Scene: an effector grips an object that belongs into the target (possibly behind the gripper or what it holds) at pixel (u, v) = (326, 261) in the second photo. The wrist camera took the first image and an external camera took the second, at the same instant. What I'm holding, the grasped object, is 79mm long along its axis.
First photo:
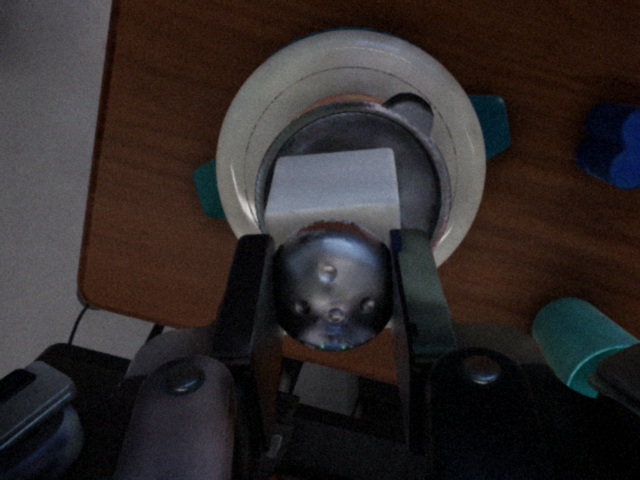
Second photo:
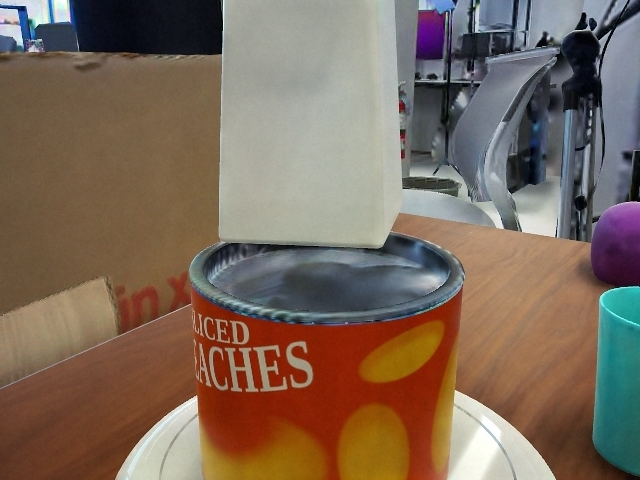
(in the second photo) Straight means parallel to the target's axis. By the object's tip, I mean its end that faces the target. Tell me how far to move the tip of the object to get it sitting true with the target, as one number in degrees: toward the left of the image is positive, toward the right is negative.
2.2°

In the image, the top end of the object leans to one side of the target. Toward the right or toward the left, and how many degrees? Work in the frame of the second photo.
Toward the left, 2.2°

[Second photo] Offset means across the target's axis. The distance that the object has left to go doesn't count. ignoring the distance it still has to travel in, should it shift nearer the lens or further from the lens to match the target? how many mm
further from the lens, 3.8 mm

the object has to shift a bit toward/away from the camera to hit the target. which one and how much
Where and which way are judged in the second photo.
away, 3.8 mm

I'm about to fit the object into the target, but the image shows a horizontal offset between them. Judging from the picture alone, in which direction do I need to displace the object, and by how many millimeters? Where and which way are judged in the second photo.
Right, 1.9 mm.

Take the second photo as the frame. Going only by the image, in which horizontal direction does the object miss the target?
Leftward
